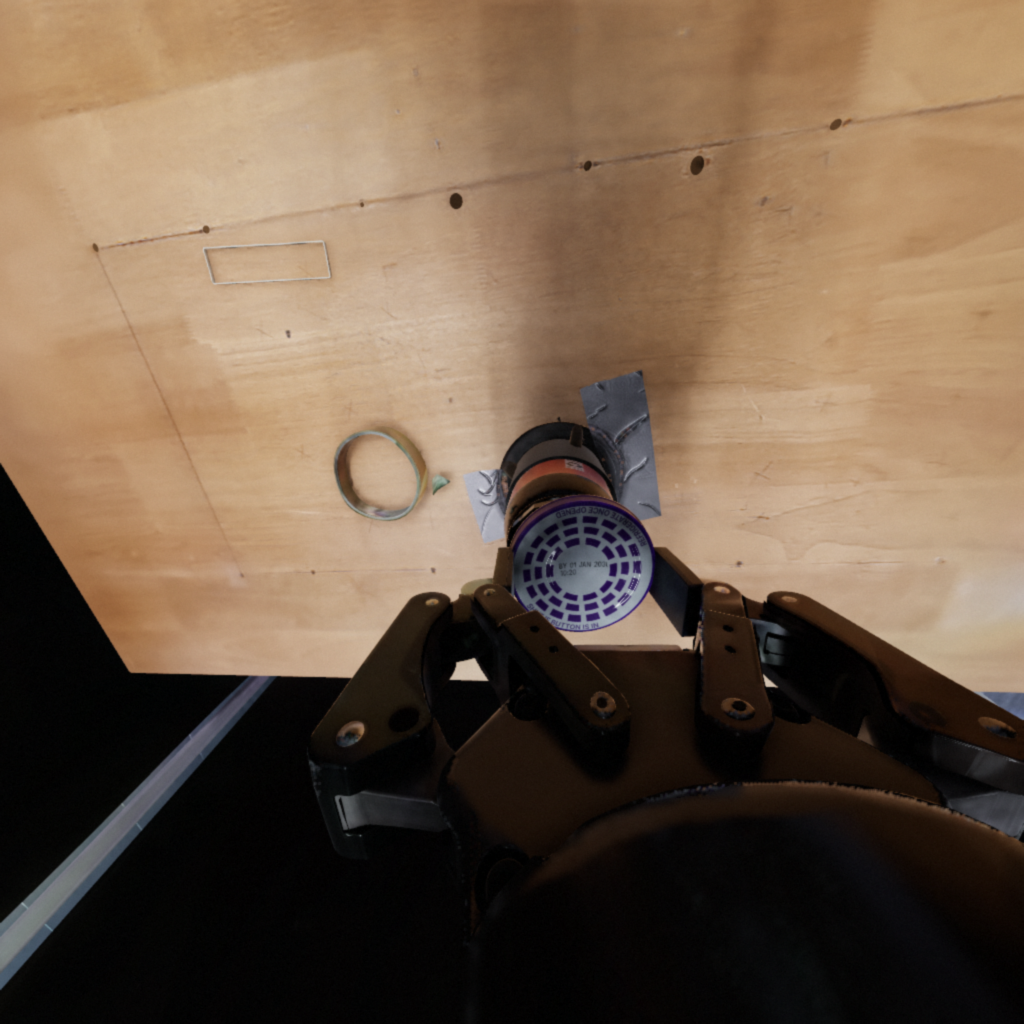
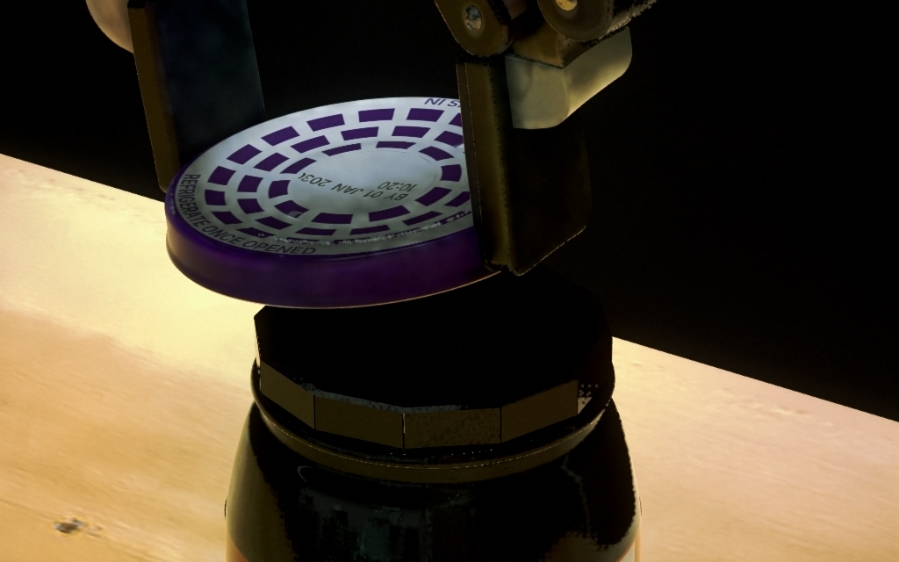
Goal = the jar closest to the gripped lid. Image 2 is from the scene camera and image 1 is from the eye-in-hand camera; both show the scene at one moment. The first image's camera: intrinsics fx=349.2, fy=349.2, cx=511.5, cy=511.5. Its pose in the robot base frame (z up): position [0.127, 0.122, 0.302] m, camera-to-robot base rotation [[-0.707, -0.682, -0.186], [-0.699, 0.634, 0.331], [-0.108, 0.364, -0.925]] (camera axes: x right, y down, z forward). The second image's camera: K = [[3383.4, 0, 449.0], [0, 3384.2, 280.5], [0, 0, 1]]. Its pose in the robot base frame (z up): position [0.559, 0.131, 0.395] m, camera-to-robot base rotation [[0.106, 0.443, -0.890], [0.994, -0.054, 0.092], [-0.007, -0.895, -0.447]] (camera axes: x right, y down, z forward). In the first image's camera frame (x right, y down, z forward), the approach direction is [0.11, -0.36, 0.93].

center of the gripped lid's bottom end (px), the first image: (578, 563)
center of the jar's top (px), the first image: (561, 555)
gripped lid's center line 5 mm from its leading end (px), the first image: (580, 568)
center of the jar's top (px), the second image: (432, 326)
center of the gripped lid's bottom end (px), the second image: (369, 219)
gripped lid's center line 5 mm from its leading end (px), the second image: (365, 192)
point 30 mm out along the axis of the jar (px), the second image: (430, 163)
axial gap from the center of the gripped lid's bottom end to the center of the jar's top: 20.4 mm
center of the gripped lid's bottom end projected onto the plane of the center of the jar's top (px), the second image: (371, 330)
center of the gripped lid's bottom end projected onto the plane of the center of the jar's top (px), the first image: (576, 543)
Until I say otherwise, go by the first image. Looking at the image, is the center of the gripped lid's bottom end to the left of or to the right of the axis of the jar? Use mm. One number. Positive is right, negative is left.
+8.1
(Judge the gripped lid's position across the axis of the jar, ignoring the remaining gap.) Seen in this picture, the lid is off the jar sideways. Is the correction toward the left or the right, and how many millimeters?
Toward the left, 8.1 mm
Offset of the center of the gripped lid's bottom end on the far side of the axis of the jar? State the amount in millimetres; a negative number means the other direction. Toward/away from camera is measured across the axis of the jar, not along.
-6.2
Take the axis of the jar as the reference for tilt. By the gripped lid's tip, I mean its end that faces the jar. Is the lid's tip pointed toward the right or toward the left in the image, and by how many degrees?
Toward the left, 6°
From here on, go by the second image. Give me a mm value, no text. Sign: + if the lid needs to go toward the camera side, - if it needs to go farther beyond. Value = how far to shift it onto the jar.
-0.9
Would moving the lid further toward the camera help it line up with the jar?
No
